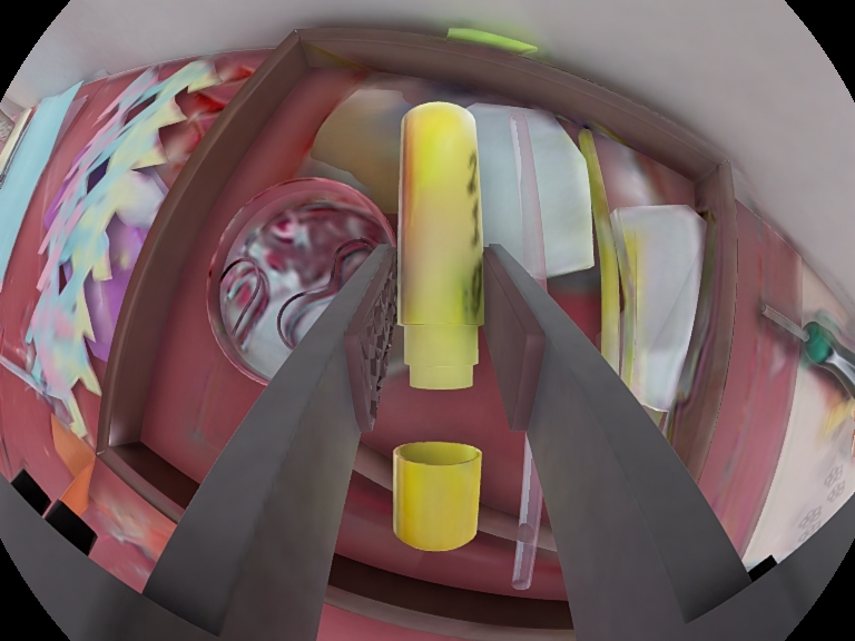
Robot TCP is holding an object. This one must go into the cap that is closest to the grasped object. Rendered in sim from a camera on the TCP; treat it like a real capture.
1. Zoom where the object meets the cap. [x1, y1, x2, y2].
[250, 190, 650, 590]
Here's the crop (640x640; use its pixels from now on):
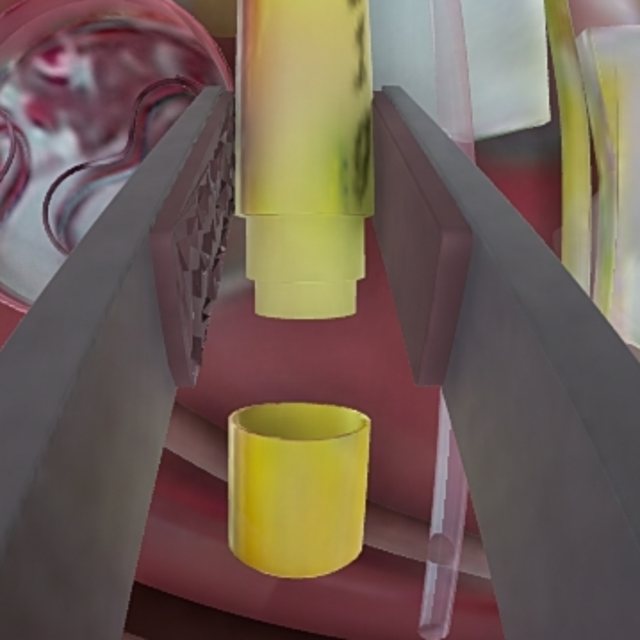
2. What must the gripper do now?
Tilt the object's tail end 3° farther from the camera, pivoting on its leading end. Move the object 2.0 mm closer to the camera. Then guide it straight in.
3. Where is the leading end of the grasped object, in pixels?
(305, 311)
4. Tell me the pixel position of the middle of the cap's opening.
(299, 420)
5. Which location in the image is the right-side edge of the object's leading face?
(355, 311)
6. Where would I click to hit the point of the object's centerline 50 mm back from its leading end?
(303, 30)
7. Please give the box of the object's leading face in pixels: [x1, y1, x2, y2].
[255, 305, 355, 319]
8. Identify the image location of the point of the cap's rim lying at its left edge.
(237, 417)
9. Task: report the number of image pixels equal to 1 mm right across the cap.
5.9
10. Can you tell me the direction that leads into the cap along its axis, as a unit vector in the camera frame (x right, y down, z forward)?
[-0.02, 0.99, -0.10]
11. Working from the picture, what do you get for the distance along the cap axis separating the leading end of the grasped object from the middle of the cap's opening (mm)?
18.8 mm
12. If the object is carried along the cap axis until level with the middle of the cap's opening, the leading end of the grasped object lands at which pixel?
(302, 417)
